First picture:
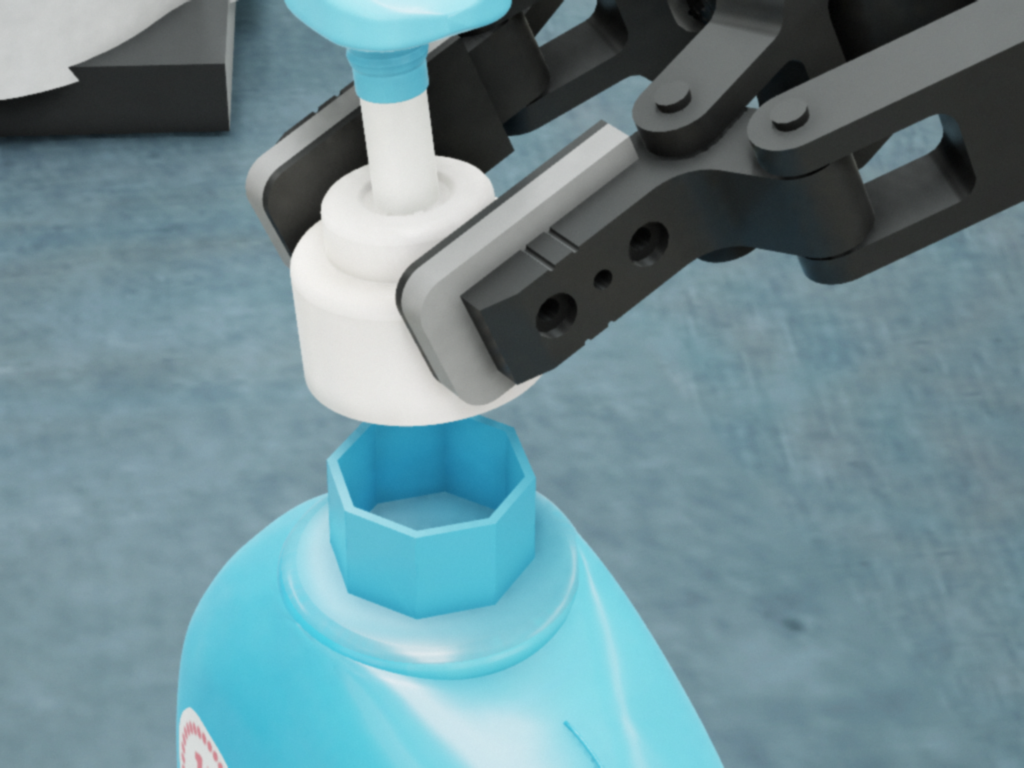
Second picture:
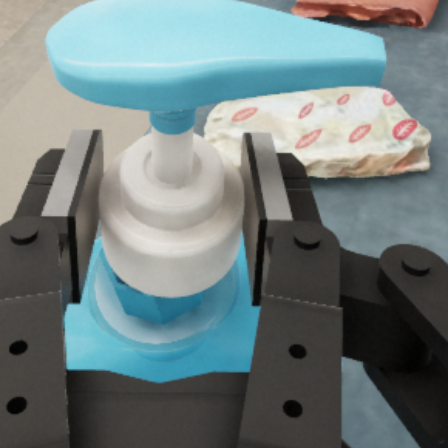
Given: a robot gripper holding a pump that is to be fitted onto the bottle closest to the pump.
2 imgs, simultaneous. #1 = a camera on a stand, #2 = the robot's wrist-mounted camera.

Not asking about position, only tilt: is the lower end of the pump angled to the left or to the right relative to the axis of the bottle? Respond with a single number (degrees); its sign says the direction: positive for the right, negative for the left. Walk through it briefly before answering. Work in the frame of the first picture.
Lower end at (428, 358)
50 mm back along its center line: (386, 40)
If it were straight, that would be at (422, 60)
The difference has a component of 36.3 px to the left
At about 7.54 px/mm, that's 36.3 / 7.54 = 4.8 mm
Its back end leans asin(4.8 / 50) = 6° that way, so its lower end points to the right
So: 6
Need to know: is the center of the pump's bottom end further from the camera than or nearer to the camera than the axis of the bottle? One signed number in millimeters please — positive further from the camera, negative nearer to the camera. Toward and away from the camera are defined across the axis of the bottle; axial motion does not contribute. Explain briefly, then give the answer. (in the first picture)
The first picture: lower end at (428, 358), bottle at (431, 468)
The second picture: lower end at (171, 232), bottle at (152, 245)
Let g be the gap along the axis, d the offset away from the first picture's camera, and s the offset to the right in the first picture
s ≈ -0.1 mm
In the first picture it looks 15.7 mm out along the axis: 0.76 g + 0.65 d = 15.7
In the second picture it looks 1.5 mm out along the axis: 0.54 g - 0.64 d - 0.54 s = 1.5
Solving: g = 13.1 mm, d = 8.8 mm
So: 8.8
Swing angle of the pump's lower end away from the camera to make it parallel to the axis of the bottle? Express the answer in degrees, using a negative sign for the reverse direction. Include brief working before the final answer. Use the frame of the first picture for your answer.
If it were straight, the pump would be seen about 52° from end-on
It's seen about 59° from end-on
Its back end leans 59 - 52 = 7° further from the camera, so its lower end points nearer to the camera
So: 7
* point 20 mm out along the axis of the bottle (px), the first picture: (429, 358)
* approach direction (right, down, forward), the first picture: [0.00, 0.78, 0.63]
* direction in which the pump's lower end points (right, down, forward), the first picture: [0.10, 0.84, 0.53]
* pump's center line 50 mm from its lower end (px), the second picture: (172, 94)
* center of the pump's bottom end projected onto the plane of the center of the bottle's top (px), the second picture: (179, 258)
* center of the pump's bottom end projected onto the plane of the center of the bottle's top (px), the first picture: (429, 429)
